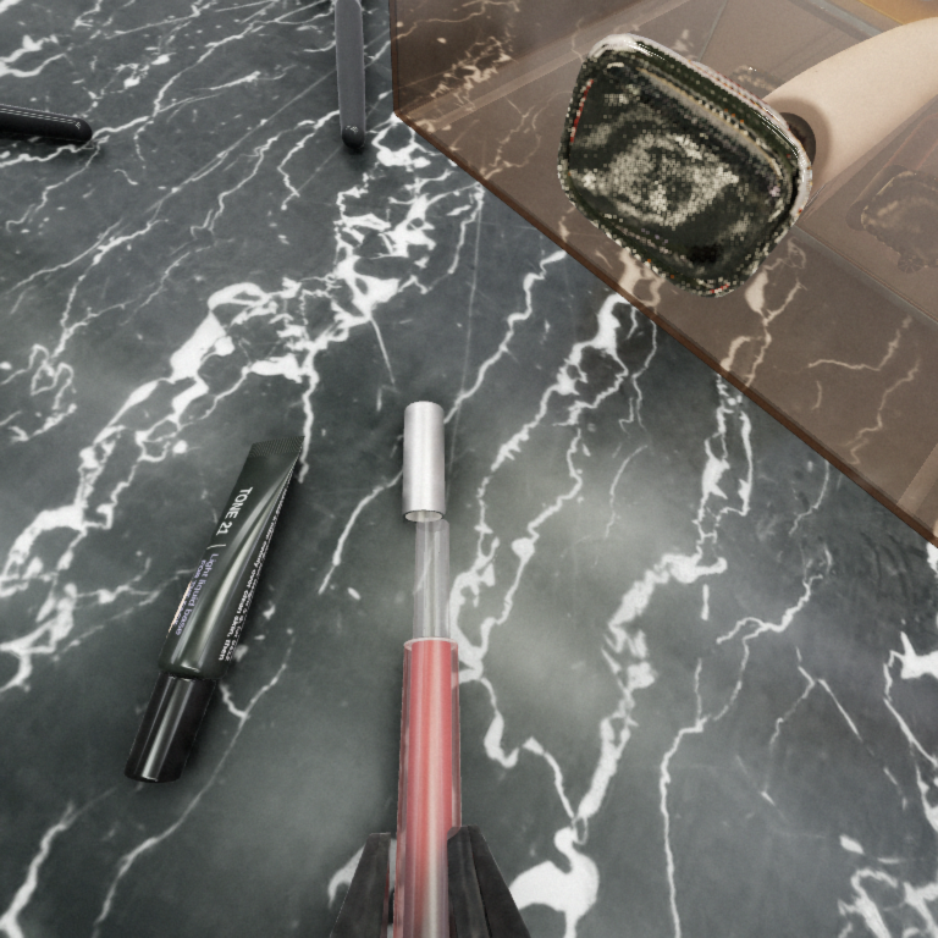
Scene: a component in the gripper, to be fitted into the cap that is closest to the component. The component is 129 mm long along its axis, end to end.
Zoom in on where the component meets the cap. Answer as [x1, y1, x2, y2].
[350, 450, 540, 640]
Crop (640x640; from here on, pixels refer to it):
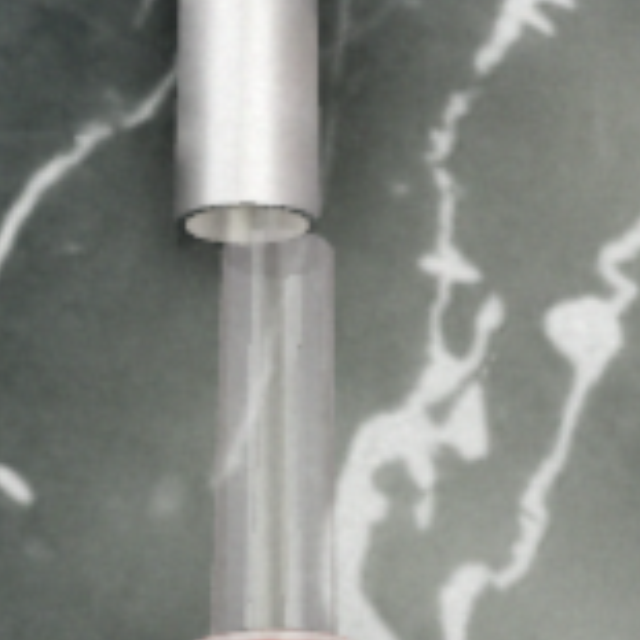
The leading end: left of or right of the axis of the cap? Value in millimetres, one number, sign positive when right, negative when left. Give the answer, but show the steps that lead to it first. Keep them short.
Leading end at [277, 253], cap at [247, 225]
Gap along the axis ≈ 3.5 mm
Pushed straight in, it lands at [277, 218]
Its miss has a component of 30.7 px right
Scale that way ≈ 10.46 px/mm
Offset = 30.7 / 10.46 = 2.9 mm
=> 2.9
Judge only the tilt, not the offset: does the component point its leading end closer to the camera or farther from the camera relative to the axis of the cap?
farther
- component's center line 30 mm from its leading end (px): [273, 571]
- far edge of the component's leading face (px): [277, 277]
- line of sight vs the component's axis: 64°
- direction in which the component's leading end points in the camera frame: [-0.03, -0.84, 0.54]
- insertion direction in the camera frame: [-0.03, -0.92, 0.39]
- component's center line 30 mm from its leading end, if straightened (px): [277, 582]
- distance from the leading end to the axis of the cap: 3.8 mm
